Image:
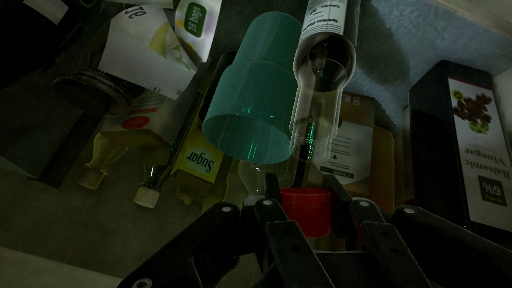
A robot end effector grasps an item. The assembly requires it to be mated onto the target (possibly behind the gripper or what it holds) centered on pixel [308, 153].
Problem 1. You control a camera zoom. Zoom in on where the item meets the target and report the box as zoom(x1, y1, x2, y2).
zoom(240, 130, 390, 280)
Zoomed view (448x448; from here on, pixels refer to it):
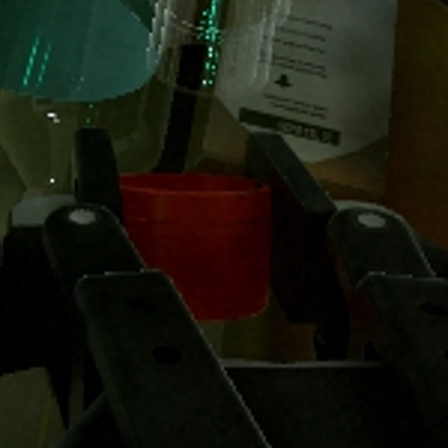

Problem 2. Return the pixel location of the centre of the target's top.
(205, 69)

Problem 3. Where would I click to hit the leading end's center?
(186, 182)

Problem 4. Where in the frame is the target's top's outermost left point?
(144, 59)

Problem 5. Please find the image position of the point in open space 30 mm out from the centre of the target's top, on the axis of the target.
(183, 202)

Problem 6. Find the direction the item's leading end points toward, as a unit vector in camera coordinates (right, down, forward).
[0.02, -1.00, 0.05]

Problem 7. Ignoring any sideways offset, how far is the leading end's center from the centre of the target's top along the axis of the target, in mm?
26.7 mm

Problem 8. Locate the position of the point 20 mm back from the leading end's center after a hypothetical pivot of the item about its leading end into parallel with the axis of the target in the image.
(169, 284)

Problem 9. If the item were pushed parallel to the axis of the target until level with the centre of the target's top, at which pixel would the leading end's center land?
(206, 63)

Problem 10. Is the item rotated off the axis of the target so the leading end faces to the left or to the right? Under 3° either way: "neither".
Left

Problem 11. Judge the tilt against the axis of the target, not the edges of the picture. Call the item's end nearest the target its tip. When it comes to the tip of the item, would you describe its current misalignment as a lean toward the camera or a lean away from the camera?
Toward

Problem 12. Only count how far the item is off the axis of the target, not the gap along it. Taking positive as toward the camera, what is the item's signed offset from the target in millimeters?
+2.9 mm

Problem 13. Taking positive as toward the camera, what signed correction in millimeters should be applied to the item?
-2.9 mm

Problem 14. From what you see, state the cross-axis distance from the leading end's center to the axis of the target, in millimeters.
2.9 mm
